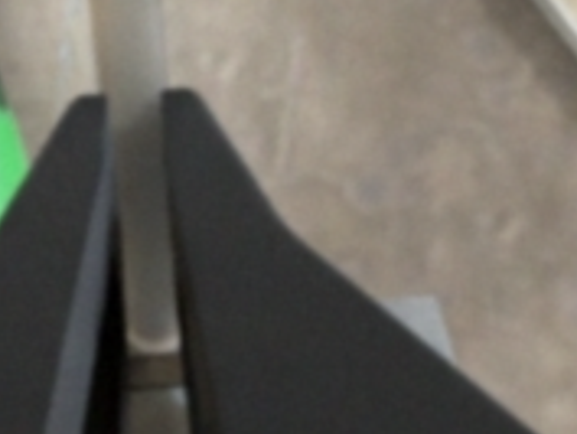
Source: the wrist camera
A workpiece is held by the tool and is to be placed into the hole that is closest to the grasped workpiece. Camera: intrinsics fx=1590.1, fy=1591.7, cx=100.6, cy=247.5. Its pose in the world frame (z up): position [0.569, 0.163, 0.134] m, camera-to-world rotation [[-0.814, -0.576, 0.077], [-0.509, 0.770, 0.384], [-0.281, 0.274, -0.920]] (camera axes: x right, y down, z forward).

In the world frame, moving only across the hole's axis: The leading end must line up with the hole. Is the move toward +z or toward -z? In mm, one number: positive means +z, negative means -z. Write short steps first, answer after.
Move to the right ≈ 0.2 mm, along [-0.74, -0.61, -0.28]
Move further from the camera ≈ -2.2 mm, along [0.43, -0.10, -0.90]
z: 0.2 × -0.28 + -2.2 × -0.9 = 1.9 mm
Final answer: 1.9
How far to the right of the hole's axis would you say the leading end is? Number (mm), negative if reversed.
-0.2
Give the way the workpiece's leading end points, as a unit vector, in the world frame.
[-0.50, 0.80, -0.34]
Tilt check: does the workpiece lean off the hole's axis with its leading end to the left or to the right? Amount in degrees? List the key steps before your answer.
Leading end at x=158, y=353
30 mm back along its center line: x=133, y=96
If it were straight, that would be at x=127, y=94
The difference has a component of 5.9 px to the right
At about 11.11 px/mm, that's 5.9 / 11.11 = 0.5 mm
Its tail end leans asin(0.5 / 30) = 1° that way, so its leading end points to the left
Final answer: 1° left
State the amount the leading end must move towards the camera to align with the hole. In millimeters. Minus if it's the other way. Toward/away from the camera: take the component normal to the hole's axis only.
2.2
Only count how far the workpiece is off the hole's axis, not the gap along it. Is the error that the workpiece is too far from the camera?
Yes
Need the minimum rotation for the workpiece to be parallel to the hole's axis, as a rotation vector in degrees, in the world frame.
[0, 1, 1]
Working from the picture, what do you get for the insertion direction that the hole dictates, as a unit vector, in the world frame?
[-0.52, 0.79, -0.33]
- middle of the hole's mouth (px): x=162, y=370
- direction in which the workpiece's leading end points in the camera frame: [0.09, 0.81, 0.58]
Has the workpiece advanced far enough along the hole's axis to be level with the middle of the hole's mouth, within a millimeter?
yes
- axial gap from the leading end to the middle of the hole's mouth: 0.5 mm
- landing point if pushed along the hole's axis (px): x=158, y=357
